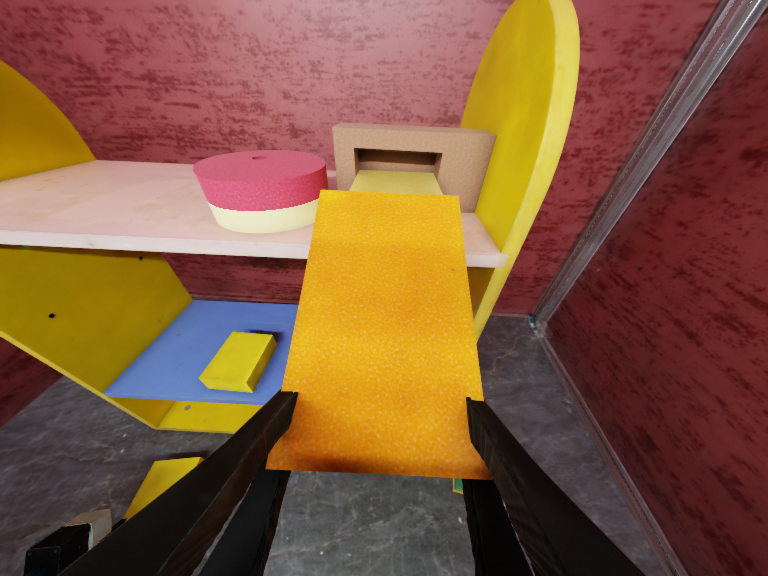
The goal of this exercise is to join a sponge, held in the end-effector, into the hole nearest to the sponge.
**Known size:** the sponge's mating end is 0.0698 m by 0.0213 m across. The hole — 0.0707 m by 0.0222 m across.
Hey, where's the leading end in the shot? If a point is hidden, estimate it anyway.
(389, 207)
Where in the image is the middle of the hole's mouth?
(397, 165)
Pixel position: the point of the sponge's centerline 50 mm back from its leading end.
(385, 291)
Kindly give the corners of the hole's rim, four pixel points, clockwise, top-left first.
(354, 147), (442, 152), (437, 181), (355, 177)
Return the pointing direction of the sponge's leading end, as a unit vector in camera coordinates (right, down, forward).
[0.04, -0.91, 0.40]
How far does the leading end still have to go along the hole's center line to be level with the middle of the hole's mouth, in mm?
Can't tell exactly from nearly end-on: probably 70 to 93 mm. A side view would help.
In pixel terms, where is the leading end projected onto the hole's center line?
(399, 203)
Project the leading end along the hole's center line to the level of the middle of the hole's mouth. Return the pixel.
(390, 168)
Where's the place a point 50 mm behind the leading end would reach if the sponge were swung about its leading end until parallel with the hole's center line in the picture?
(387, 256)
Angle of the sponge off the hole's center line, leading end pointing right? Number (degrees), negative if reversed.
1
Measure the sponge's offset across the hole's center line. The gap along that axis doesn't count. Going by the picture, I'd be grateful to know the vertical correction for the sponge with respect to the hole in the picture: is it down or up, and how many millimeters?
Up, 2 mm
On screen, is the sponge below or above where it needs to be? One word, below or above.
below
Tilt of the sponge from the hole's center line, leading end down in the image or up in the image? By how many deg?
Up, 26 degrees
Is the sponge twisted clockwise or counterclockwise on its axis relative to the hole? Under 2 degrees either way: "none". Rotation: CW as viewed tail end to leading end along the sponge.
none
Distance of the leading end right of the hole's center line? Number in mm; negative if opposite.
-6
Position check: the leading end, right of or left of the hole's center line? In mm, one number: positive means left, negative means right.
6
